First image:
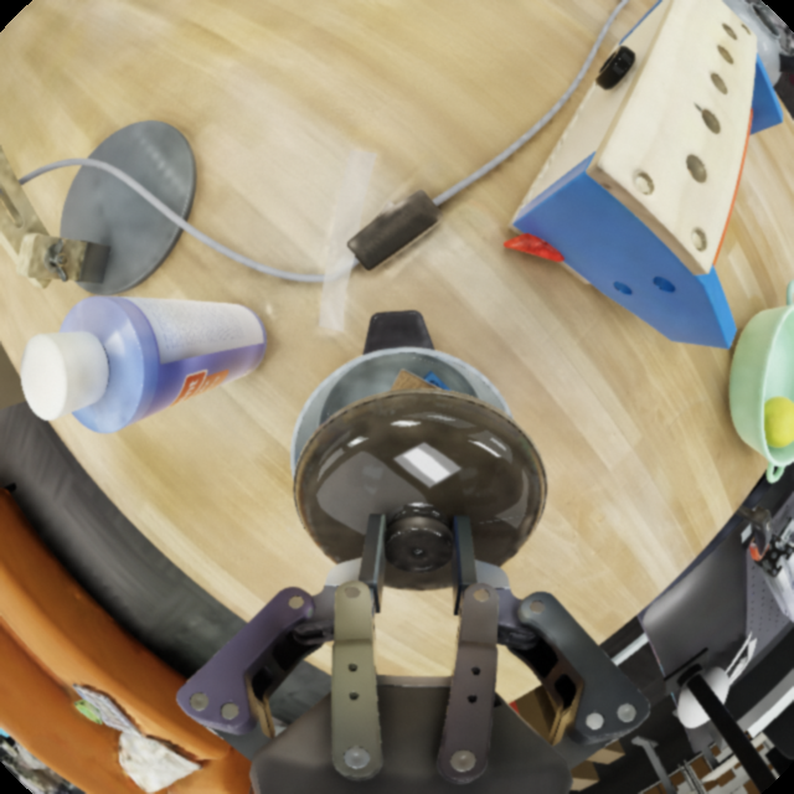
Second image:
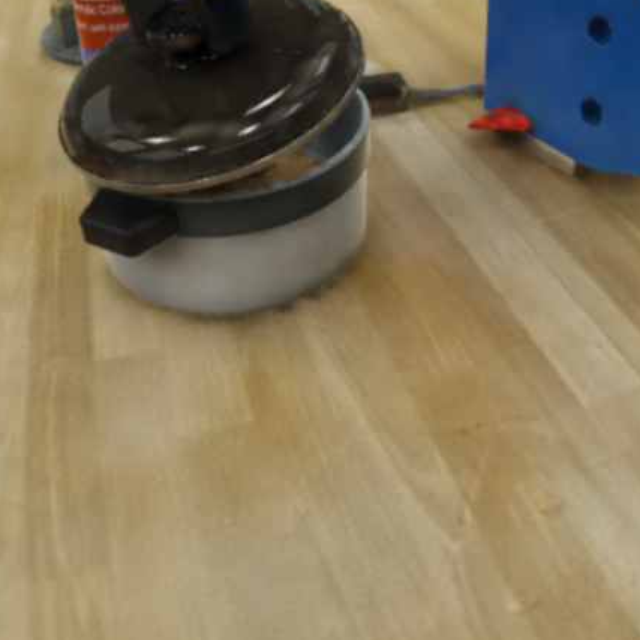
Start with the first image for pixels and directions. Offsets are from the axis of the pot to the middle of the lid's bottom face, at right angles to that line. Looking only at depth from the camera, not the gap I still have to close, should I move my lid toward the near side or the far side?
Toward the near side.

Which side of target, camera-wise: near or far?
Far.

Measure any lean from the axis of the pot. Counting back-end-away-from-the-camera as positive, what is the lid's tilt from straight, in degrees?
12 degrees

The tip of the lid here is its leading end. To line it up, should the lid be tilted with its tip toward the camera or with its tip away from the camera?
Tilt it 12° with its tip away from the camera.

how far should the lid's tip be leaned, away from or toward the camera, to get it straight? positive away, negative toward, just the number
+12°

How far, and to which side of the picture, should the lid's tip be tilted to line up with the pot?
6° to the left

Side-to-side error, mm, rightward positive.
4.6 mm

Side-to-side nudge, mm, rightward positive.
-4.6 mm

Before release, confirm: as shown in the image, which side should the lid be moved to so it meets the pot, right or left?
Left
